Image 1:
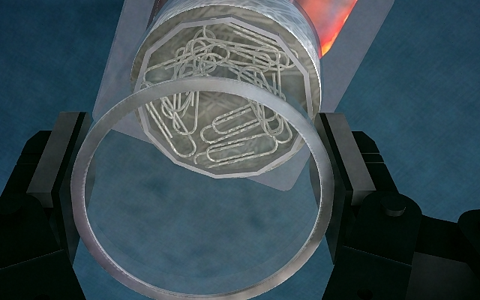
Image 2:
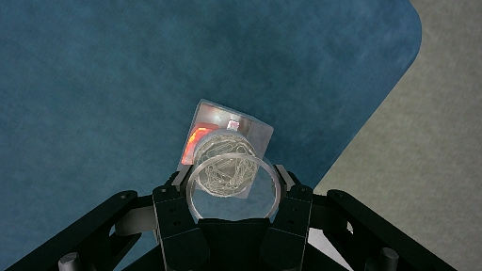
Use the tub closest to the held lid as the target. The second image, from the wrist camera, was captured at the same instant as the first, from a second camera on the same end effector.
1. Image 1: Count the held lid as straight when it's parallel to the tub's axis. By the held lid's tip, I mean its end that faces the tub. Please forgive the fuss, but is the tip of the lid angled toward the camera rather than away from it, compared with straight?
No

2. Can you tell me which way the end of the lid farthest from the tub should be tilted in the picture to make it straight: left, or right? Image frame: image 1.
Left

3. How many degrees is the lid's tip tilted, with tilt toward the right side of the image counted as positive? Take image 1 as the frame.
-7°

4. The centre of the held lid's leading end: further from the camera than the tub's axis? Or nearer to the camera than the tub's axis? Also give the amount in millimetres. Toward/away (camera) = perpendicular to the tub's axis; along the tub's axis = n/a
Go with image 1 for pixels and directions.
2.8 mm further
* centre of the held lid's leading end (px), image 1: (204, 179)
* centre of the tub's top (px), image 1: (222, 104)
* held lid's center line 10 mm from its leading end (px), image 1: (204, 199)
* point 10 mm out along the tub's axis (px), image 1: (218, 120)
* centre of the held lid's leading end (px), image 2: (233, 185)
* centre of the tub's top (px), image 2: (227, 169)
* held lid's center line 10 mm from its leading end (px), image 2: (233, 194)
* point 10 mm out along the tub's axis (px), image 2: (228, 173)
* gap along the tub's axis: 35.7 mm
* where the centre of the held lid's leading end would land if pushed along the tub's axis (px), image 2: (227, 166)
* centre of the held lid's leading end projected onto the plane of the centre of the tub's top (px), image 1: (221, 112)
